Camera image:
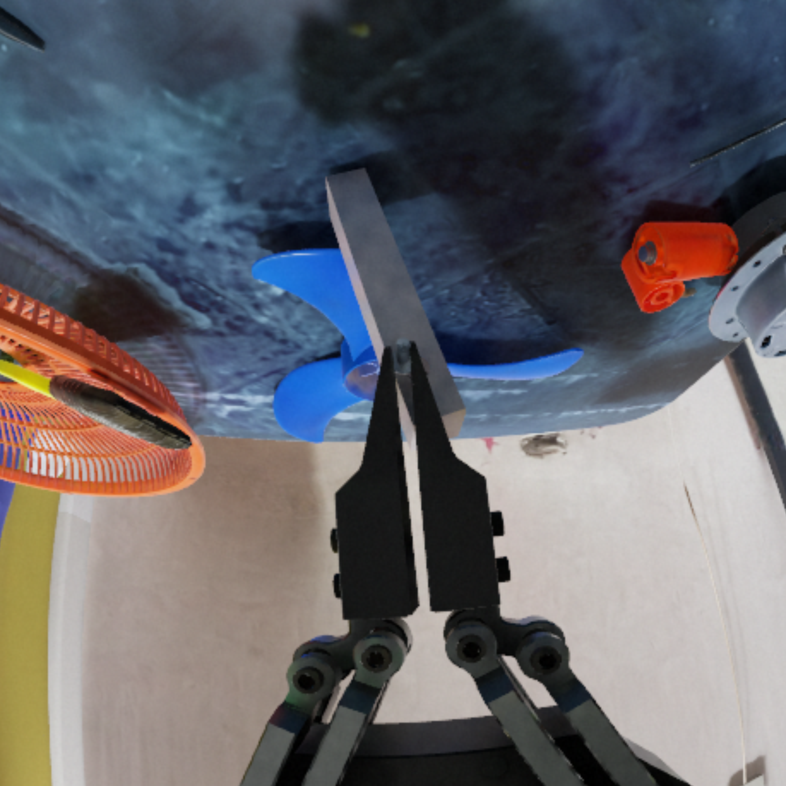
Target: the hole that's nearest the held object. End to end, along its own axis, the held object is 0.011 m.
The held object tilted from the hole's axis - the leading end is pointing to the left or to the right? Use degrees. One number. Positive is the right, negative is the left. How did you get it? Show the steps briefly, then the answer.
Leading end at [402, 365]
10 mm back along its center line: [403, 345]
If it were straight, that would be at [403, 346]
The difference has a component of 0.2 px to the right
At about 4.53 px/mm, that's 0.2 / 4.53 = 0.0 mm
Its tail end leans asin(0.0 / 10) = 0° that way
Answer: 0

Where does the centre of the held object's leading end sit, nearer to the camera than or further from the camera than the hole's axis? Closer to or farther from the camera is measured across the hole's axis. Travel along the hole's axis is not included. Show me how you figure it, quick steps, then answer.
Leading end at [402, 365], hole at [417, 367]
Gap along the axis ≈ 21.9 mm
Pushed straight in, it lands at [401, 399]
Its miss has a component of 32.7 px nearer to the camera
Scale that way ≈ 3.26 px/mm
Offset = 32.7 / 3.26 = 10.0 mm
Answer: Nearer
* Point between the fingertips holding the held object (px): [399, 336]
